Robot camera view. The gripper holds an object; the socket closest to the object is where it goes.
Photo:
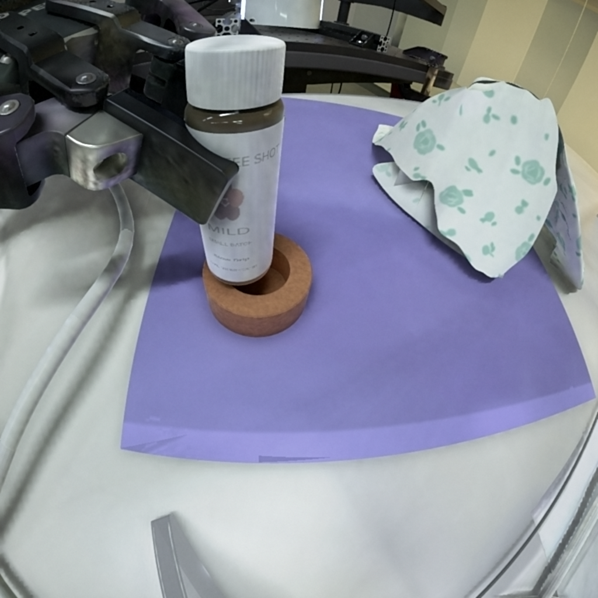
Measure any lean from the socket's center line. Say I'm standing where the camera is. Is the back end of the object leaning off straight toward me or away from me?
Toward

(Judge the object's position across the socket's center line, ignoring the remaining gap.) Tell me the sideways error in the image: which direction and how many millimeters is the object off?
Left, 6.7 mm

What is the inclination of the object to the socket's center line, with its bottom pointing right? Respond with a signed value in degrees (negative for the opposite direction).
1

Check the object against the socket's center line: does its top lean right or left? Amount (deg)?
left, 1 degree
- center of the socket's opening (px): (257, 268)
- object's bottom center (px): (239, 261)
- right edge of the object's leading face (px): (271, 260)
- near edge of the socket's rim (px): (258, 295)
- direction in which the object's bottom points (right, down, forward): [-0.12, 0.52, 0.85]
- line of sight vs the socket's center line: 39 degrees
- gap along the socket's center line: 4.2 mm
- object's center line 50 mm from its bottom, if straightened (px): (237, 137)
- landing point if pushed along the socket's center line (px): (240, 268)
